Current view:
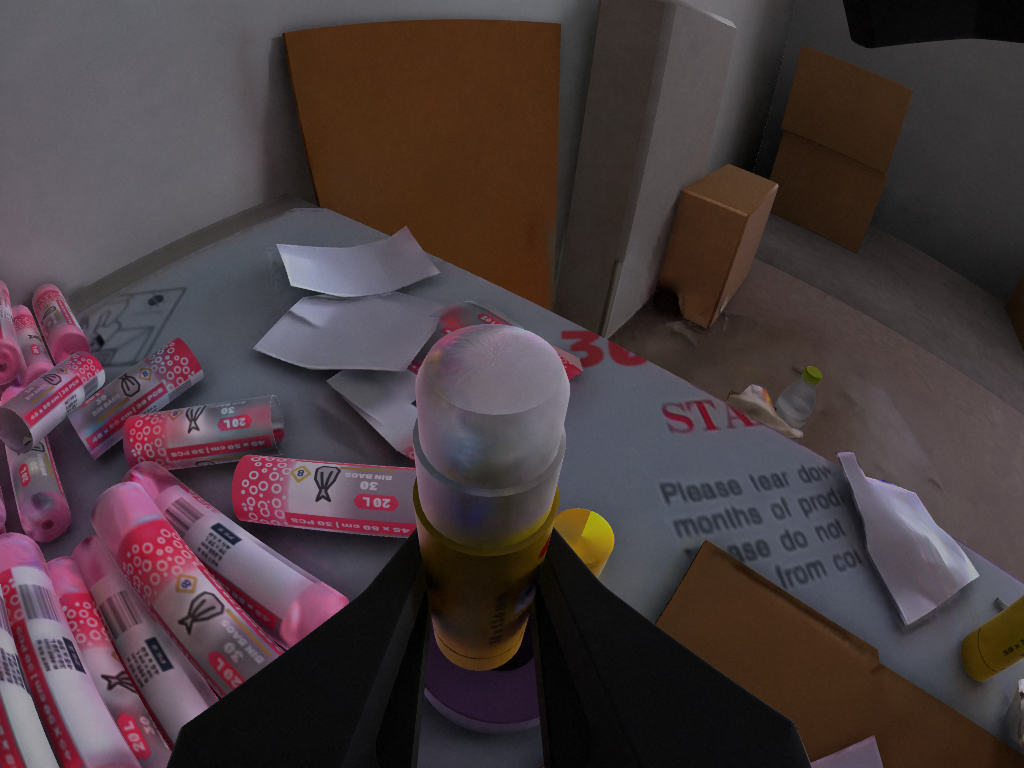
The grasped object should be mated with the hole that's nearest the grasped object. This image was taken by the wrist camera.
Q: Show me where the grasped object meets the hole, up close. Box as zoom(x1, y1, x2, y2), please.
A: zoom(240, 428, 580, 768)
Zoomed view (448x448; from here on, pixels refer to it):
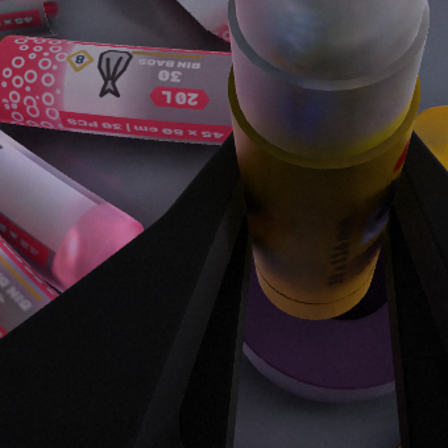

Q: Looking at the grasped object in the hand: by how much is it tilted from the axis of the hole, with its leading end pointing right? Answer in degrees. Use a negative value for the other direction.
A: 1

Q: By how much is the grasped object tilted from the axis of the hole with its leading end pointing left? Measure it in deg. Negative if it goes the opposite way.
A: -1

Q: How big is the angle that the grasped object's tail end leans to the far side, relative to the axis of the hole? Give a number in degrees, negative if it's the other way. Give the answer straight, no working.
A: 1

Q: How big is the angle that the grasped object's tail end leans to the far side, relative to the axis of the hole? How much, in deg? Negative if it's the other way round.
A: 1

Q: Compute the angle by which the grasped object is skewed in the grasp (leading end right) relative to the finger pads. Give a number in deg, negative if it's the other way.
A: 0

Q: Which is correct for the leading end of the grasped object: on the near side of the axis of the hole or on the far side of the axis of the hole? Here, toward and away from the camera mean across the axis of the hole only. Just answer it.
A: near side

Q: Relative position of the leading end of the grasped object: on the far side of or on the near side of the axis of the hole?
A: near side

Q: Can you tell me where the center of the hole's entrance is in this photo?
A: (344,270)

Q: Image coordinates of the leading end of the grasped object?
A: (314,265)

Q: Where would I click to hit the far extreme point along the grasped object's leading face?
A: (323,214)

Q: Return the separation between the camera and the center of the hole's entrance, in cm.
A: 17.1 cm

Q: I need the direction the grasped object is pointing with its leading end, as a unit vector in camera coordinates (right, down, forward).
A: [-0.07, 0.74, 0.67]

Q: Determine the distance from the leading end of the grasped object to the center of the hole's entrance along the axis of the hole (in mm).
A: 25 mm

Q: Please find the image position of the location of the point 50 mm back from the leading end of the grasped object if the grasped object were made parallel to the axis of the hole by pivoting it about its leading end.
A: (324,156)

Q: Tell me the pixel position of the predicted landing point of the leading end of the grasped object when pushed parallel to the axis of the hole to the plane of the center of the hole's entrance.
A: (312,297)
